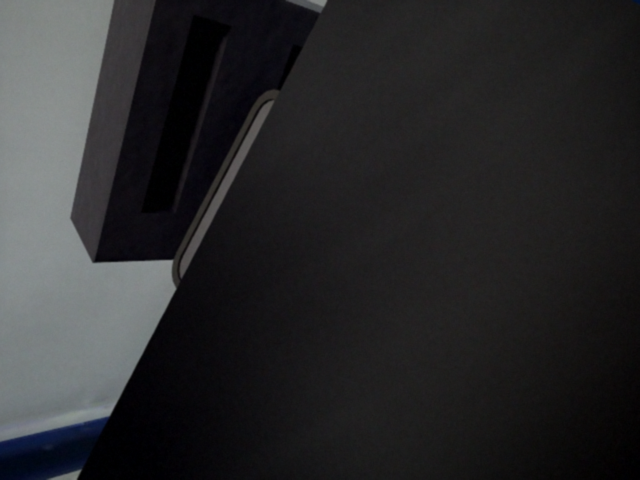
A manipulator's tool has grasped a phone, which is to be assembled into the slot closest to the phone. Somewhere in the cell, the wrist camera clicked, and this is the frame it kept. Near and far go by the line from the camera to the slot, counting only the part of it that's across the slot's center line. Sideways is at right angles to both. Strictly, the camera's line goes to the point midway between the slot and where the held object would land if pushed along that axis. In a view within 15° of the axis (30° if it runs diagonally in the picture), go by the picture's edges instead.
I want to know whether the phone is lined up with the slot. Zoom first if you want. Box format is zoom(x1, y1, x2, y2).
zoom(10, 0, 390, 380)
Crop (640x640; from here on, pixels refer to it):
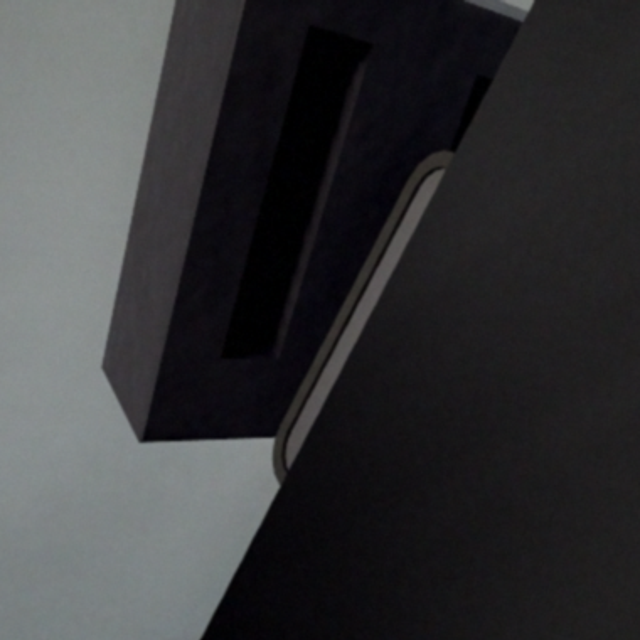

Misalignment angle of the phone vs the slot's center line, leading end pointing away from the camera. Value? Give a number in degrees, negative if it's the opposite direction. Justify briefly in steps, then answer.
Leading end at [363, 313]
10 mm back along its center line: [387, 335]
If it were straight, that would be at [385, 338]
The difference has a component of 0.5 px towards the camera
At about 3.66 px/mm, that's 0.5 / 3.66 = 0.1 mm
Its tail end leans asin(0.1 / 10) = 1° that way, so its leading end points away from the camera
Answer: 1

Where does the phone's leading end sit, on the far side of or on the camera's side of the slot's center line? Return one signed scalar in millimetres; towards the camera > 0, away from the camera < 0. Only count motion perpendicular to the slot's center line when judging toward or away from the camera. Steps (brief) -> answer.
Leading end at [363, 313], slot at [292, 210]
Gap along the axis ≈ 35.1 mm
Pushed straight in, it lands at [295, 237]
Its miss has a component of 22.6 px away from the camera
Scale that way ≈ 3.76 px/mm
Offset = 22.6 / 3.76 = 6.0 mm
Answer: -6.0

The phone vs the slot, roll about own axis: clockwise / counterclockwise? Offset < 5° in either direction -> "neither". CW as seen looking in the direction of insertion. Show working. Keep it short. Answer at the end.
Across its leading end, its midline runs from [292, 448] to [439, 168]
Matched to the slot, that would run from [323, 449] to [409, 157]
So it's rolled about 14° clockwise
Answer: Clockwise

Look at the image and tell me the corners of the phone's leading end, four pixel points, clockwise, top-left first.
[419, 157], [459, 178], [313, 451], [270, 444]

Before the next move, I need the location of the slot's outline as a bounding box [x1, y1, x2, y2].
[220, 25, 373, 360]

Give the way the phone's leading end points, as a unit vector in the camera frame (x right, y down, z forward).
[-0.60, -0.51, 0.62]
